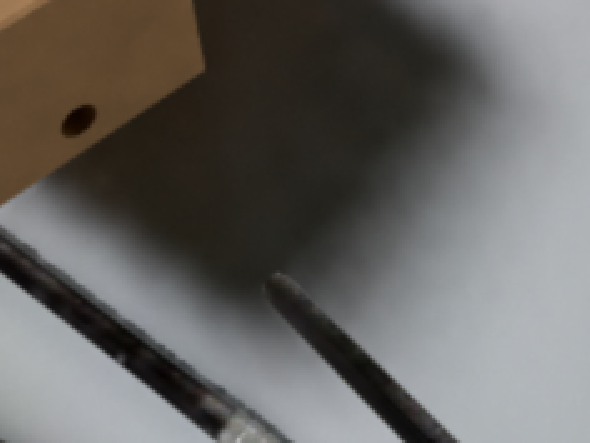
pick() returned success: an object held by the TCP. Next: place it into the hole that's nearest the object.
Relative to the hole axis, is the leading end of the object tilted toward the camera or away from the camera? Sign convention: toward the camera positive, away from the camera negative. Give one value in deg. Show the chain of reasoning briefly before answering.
If it were straight, the object would be seen about 67° from end-on
It's seen about 57° from end-on
Its tail end leans 67 - 57 = 10° toward the camera, so its leading end points away from the camera
Final answer: -10
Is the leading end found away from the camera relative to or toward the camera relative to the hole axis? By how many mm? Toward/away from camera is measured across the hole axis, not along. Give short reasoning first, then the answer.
Leading end at [269, 281], hole at [79, 121]
Gap along the axis ≈ 34.6 mm
Pushed straight in, it lands at [83, 88]
Its miss has a component of 21.7 px toward the camera
Scale that way ≈ 4.67 px/mm
Offset = 21.7 / 4.67 = 4.6 mm
Final answer: Toward, 4.6 mm
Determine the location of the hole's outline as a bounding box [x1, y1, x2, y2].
[61, 104, 96, 137]
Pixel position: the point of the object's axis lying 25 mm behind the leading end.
[407, 419]
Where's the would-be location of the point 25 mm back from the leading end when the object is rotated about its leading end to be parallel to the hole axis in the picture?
[415, 431]
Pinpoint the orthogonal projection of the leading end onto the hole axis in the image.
[260, 310]
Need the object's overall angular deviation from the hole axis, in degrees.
11°
